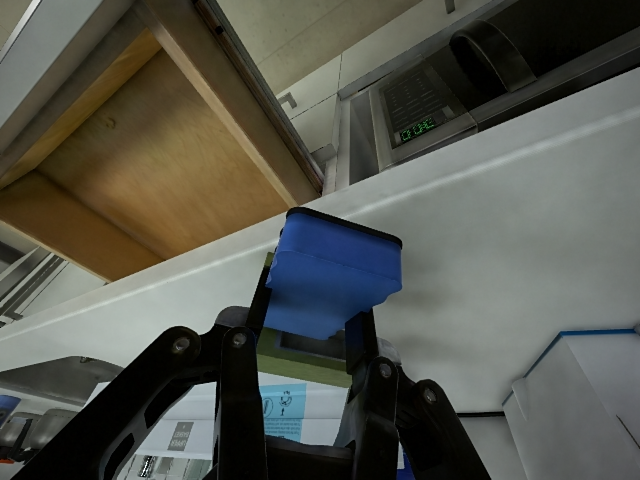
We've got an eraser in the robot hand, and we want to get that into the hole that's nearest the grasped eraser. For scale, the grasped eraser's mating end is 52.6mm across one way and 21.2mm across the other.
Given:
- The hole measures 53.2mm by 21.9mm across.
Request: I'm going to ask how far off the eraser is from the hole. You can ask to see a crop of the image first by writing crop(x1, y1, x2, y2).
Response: crop(140, 160, 430, 450)
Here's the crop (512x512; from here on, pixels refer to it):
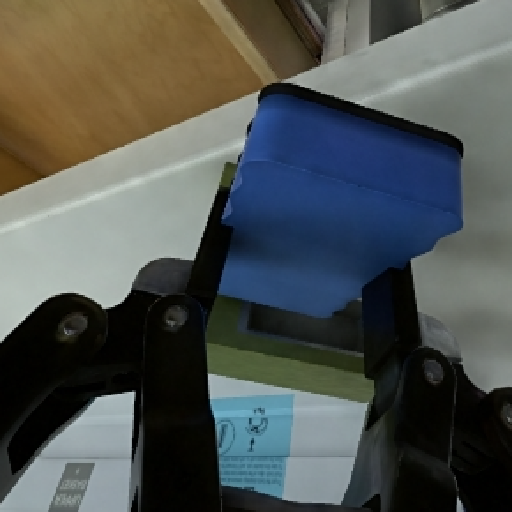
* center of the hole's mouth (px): x=313, y=315
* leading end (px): x=270, y=279
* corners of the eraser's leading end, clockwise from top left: x=222, y=240, x=328, y=267, x=320, y=318, x=207, y=291
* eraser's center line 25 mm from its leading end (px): x=284, y=260
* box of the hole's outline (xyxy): [245, 277, 373, 355]
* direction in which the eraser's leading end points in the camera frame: [-0.29, 0.52, 0.81]
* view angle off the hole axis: 27°
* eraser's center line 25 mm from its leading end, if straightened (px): x=285, y=249
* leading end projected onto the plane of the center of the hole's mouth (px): x=266, y=287
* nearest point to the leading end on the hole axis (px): x=318, y=308
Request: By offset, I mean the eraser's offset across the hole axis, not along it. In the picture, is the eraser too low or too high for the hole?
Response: It's too high in the picture.
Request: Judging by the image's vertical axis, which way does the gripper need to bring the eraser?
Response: Down
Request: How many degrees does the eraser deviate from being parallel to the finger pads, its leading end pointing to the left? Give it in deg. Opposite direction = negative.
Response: 0
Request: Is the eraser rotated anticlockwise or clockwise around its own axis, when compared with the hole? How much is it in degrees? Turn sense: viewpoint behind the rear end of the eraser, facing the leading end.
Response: 1° clockwise
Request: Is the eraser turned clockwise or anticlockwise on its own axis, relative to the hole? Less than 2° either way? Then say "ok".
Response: ok
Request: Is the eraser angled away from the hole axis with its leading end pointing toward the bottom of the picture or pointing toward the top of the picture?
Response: up
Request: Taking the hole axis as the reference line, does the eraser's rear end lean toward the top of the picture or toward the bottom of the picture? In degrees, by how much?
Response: 9° down
